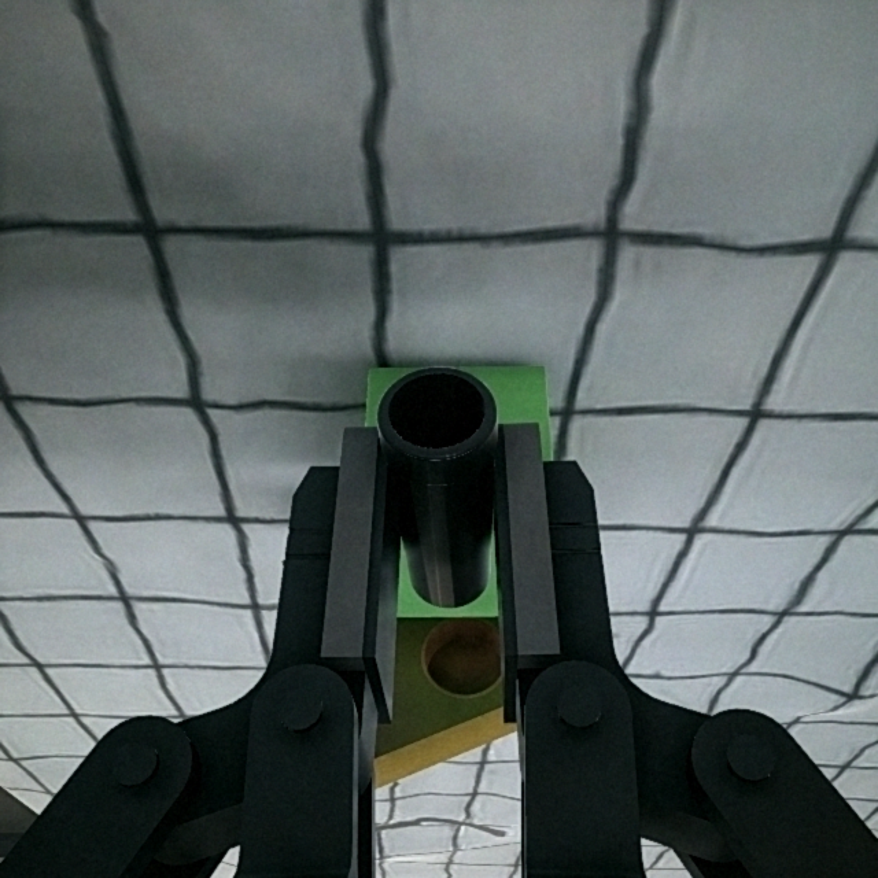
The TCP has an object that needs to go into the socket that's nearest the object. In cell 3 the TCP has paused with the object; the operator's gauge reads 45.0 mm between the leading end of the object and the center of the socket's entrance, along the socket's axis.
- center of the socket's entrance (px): (465, 655)
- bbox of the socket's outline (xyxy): [424, 618, 505, 694]
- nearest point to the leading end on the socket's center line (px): (460, 550)
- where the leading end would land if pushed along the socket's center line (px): (457, 675)
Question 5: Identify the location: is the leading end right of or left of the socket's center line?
left
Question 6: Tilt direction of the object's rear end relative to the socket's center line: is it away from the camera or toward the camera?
away
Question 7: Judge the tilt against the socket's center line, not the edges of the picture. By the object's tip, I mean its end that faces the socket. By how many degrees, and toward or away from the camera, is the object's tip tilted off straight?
2 degrees, toward the camera.
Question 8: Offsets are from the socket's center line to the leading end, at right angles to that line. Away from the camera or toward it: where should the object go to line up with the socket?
Away from it
